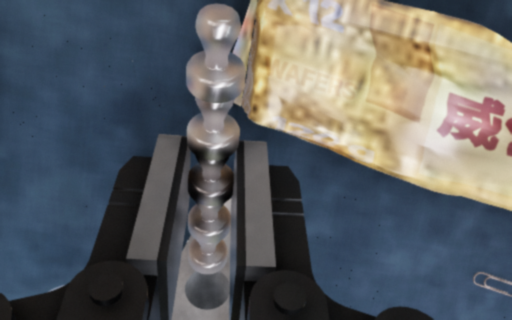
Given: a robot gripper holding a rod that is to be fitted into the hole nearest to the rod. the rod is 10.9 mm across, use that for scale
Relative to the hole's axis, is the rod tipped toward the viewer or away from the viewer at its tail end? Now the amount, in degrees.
0°
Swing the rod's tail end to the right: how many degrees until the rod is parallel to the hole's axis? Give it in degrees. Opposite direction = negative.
-1
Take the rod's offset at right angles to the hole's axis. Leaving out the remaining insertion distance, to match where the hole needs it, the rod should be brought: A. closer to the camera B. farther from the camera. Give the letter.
B
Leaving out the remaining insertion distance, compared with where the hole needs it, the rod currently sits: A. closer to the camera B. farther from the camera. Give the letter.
A
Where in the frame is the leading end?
[207, 258]
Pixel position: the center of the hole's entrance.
[207, 288]
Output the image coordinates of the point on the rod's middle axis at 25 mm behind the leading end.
[210, 205]
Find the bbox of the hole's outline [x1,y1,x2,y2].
[185, 268, 230, 309]
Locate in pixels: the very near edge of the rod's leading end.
[207, 275]
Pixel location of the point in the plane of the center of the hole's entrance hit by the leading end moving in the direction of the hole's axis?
[206, 293]
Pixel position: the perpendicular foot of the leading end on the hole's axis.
[208, 253]
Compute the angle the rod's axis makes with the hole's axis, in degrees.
1
